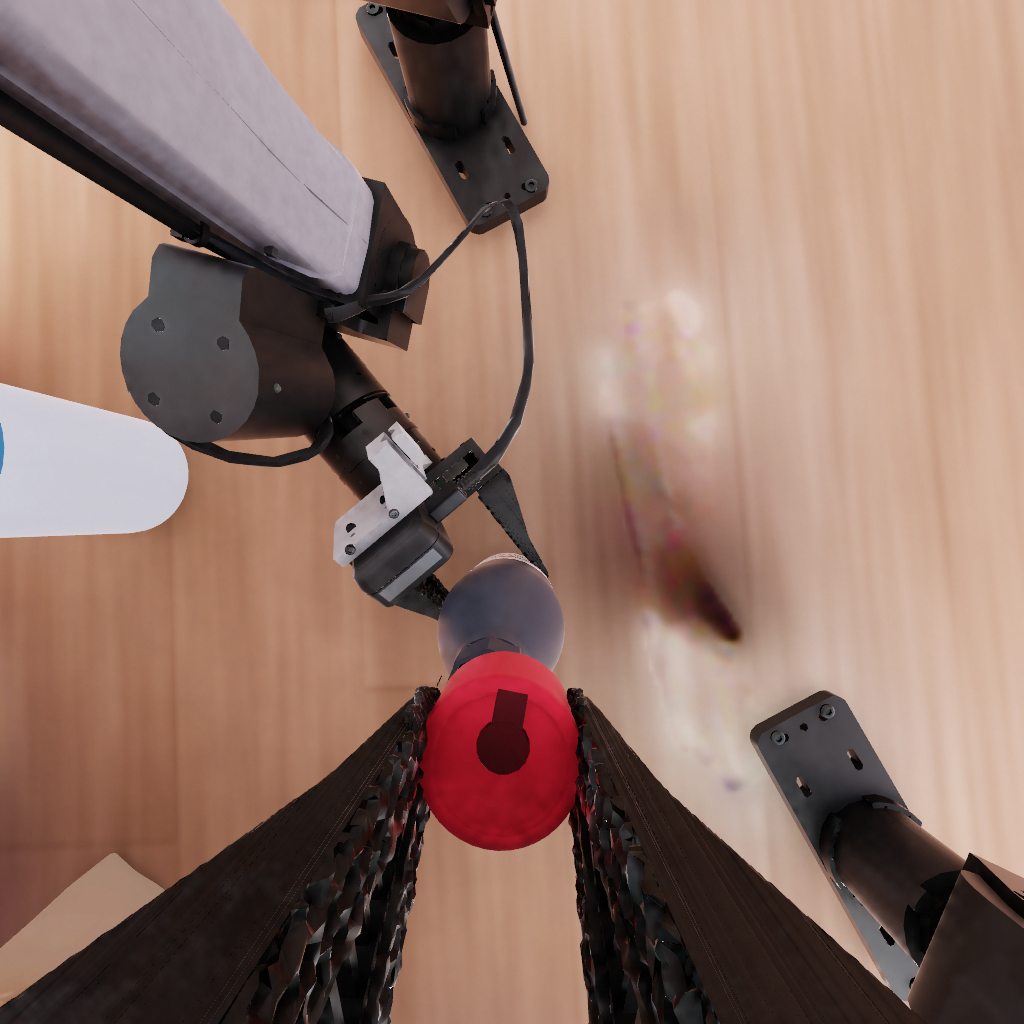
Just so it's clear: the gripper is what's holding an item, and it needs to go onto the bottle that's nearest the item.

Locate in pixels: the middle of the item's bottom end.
(503,720)

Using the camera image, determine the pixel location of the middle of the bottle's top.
(487,694)

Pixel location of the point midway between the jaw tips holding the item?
(503,712)

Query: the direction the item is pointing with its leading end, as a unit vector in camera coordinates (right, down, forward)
[0.02, 0.08, 1.00]

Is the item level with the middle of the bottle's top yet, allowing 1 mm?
No

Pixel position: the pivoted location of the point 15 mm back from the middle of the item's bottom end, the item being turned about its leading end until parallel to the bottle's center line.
(500,756)

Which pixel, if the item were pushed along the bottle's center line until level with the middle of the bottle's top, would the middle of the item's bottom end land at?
(507,681)

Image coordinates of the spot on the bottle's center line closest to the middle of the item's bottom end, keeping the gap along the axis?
(478,736)

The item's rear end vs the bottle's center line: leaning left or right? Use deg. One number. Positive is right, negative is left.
0

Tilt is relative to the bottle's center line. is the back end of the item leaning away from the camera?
no

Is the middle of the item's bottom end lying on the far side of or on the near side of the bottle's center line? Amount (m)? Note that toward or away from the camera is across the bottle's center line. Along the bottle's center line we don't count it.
Near side, 0.005 m

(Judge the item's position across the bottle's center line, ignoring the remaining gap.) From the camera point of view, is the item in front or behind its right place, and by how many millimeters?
In front, 5 mm

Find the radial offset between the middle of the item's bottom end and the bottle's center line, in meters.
0.007 m
